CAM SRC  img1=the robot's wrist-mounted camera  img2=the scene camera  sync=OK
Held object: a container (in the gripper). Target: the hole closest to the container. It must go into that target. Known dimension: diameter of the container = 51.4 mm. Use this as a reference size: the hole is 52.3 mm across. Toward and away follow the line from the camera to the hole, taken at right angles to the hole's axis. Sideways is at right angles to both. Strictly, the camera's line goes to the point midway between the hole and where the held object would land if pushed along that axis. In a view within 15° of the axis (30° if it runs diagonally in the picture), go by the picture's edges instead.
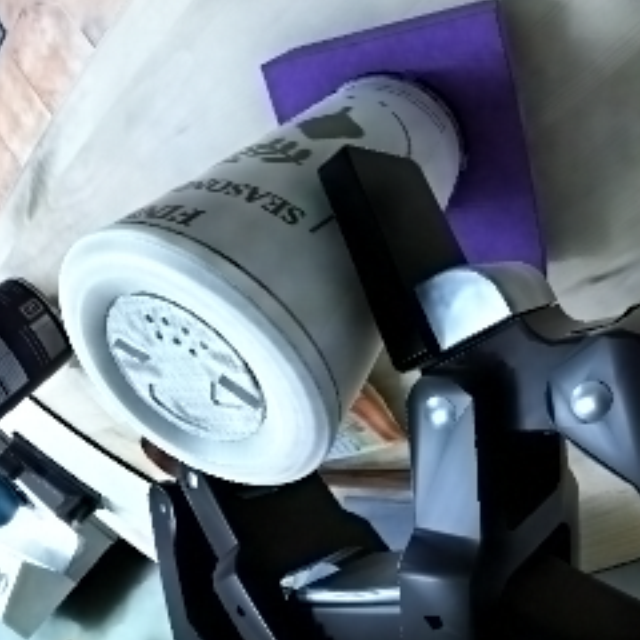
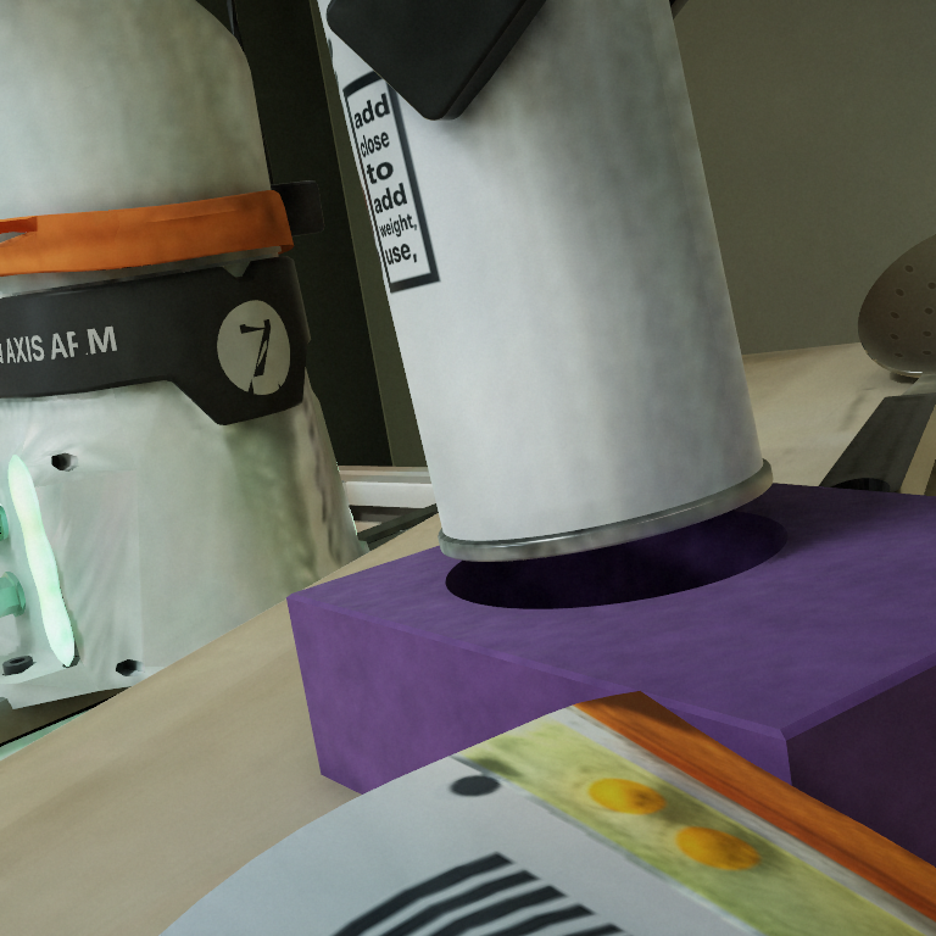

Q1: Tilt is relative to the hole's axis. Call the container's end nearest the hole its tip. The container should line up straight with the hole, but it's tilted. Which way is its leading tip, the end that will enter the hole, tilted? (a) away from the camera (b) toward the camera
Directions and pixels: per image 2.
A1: b
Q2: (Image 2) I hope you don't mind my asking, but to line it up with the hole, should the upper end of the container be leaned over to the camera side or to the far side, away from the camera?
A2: Camera side
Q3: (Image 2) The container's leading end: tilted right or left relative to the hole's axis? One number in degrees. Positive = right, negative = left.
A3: 4
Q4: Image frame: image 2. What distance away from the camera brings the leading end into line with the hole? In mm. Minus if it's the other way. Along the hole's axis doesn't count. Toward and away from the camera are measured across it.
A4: -1
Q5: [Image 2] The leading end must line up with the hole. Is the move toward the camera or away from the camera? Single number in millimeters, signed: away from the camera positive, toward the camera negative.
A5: -1
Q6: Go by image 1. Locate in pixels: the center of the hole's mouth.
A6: [389, 146]
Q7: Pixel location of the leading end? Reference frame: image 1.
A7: [384, 152]
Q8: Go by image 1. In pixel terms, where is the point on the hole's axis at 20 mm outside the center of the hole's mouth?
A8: [374, 172]
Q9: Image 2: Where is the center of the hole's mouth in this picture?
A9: [613, 554]
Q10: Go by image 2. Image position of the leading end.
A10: [604, 512]
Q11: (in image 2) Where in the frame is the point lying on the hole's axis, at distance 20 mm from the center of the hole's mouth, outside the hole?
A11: [594, 426]
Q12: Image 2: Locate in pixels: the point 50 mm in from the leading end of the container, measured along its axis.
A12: [533, 187]
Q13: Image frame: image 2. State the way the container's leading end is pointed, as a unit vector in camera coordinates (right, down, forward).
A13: [0.22, 0.97, 0.13]
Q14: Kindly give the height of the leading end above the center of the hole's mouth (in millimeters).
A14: 6 mm
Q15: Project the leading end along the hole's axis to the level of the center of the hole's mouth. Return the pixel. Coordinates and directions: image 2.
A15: [611, 553]
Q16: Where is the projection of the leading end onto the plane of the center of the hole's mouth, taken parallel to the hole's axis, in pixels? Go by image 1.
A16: [389, 144]
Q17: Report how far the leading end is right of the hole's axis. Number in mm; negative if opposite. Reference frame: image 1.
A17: 0
